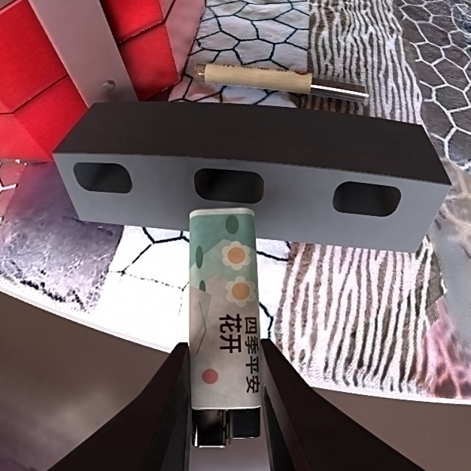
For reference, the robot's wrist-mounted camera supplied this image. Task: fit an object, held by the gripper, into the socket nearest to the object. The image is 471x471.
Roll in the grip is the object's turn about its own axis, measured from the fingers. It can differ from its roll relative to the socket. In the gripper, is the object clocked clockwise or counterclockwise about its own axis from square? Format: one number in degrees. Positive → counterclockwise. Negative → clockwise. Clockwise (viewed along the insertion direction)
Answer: 1
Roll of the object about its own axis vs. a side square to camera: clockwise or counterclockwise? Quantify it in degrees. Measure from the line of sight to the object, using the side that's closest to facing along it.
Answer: Counterclockwise, 2 degrees
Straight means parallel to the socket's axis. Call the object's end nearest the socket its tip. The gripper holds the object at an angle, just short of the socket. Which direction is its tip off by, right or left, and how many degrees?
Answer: Left, 13 degrees
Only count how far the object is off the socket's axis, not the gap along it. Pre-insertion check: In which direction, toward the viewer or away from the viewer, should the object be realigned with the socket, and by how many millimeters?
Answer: Away from the viewer, 3 mm
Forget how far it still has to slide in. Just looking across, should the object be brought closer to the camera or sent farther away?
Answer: farther away
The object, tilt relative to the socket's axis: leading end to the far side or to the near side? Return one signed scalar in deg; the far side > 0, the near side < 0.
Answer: -19
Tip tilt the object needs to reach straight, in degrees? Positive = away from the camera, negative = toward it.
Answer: +19°
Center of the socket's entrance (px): (228, 186)
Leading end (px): (221, 213)
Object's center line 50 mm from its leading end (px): (225, 354)
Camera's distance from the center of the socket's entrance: 14.2 cm
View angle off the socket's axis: 42 degrees
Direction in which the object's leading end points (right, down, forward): [-0.02, -0.93, 0.36]
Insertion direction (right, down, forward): [0.17, -0.73, 0.66]
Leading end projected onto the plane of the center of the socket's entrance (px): (229, 181)
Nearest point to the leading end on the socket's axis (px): (221, 218)
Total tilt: 23 degrees
